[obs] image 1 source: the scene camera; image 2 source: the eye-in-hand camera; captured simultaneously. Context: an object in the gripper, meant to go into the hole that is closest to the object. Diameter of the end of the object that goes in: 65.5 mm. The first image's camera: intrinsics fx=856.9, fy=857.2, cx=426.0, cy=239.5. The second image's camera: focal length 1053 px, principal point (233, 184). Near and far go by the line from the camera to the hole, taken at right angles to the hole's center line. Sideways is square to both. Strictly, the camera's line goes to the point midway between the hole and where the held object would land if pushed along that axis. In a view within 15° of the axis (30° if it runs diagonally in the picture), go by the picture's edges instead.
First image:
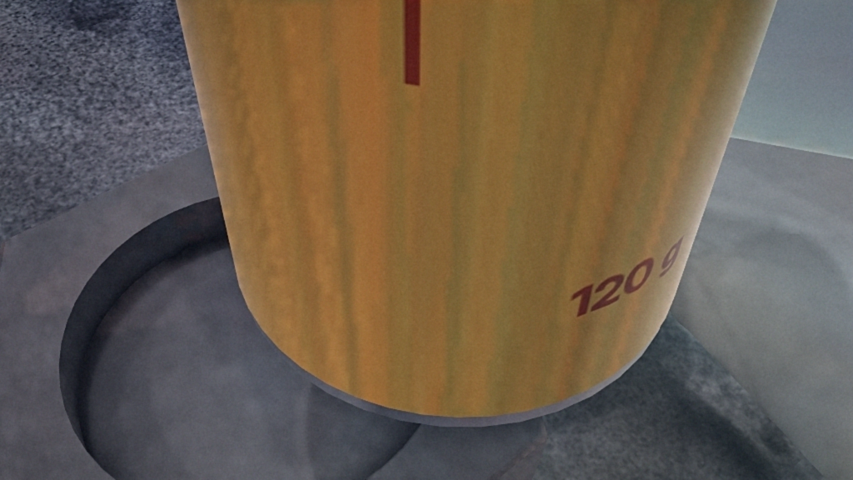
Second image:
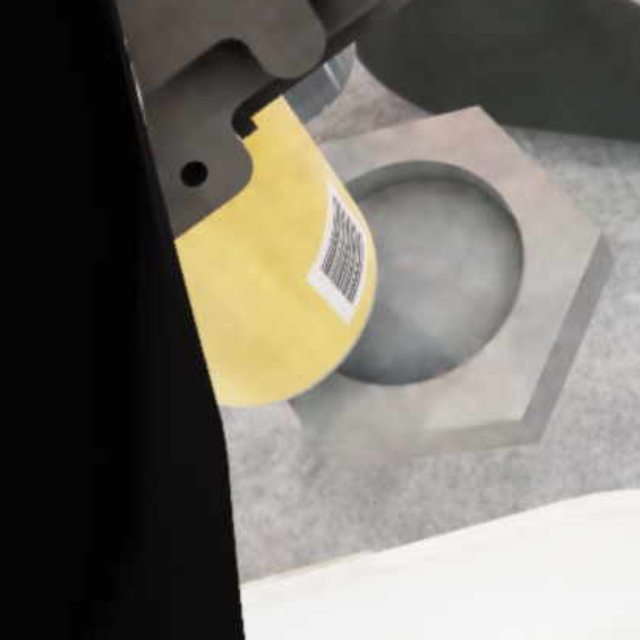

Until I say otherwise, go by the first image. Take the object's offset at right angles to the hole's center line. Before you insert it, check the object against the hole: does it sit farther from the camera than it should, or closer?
Closer
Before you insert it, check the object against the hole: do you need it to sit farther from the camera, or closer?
Farther
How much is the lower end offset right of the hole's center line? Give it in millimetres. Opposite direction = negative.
32.4
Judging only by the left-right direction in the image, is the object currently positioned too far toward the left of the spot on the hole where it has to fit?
No
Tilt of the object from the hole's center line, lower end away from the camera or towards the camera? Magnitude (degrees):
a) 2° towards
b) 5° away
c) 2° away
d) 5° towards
d
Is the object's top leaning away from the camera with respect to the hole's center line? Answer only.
yes
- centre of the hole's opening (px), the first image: (258, 332)
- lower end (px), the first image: (455, 239)
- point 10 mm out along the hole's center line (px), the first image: (252, 300)
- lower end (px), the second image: (254, 282)
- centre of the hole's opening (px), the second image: (400, 267)
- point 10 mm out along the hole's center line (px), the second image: (388, 252)
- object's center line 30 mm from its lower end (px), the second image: (209, 239)
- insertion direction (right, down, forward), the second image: [0.44, 0.46, 0.77]
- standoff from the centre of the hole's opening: 28.6 mm
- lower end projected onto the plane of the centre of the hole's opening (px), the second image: (297, 323)
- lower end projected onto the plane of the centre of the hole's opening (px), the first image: (441, 340)
